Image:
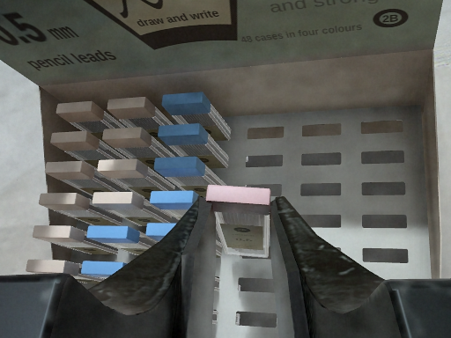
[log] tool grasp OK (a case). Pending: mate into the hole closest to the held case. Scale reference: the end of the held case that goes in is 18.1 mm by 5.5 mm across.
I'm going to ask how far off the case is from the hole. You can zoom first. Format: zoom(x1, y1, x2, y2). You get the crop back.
zoom(160, 140, 330, 310)
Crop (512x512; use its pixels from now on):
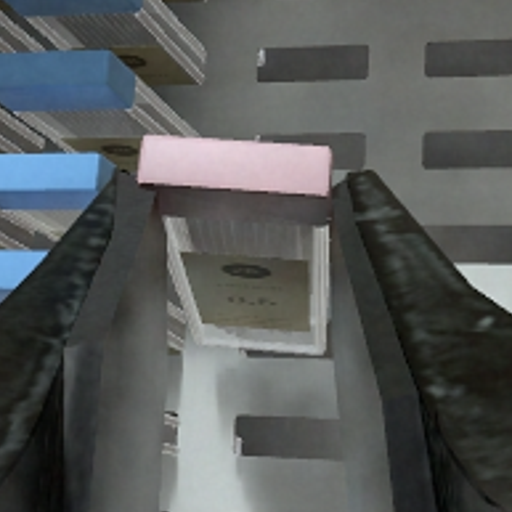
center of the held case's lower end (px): [261, 332]
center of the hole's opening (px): [298, 338]
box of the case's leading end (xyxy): [195, 308, 327, 356]
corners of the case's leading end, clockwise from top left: [198, 308], [327, 318], [324, 356], [195, 346]
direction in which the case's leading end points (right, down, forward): [0.07, 0.37, 0.93]
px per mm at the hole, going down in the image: 6.9
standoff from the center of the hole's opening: 9.4 mm
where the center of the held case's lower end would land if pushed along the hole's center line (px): [277, 342]
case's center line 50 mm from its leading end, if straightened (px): [142, 256]
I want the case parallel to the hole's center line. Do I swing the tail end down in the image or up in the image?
down
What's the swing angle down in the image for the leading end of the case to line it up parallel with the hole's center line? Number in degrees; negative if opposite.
-2
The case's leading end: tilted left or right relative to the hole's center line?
left
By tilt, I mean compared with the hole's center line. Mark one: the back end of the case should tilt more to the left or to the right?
left
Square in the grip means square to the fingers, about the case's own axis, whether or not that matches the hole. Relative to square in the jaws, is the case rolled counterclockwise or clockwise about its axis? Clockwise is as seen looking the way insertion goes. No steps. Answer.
clockwise
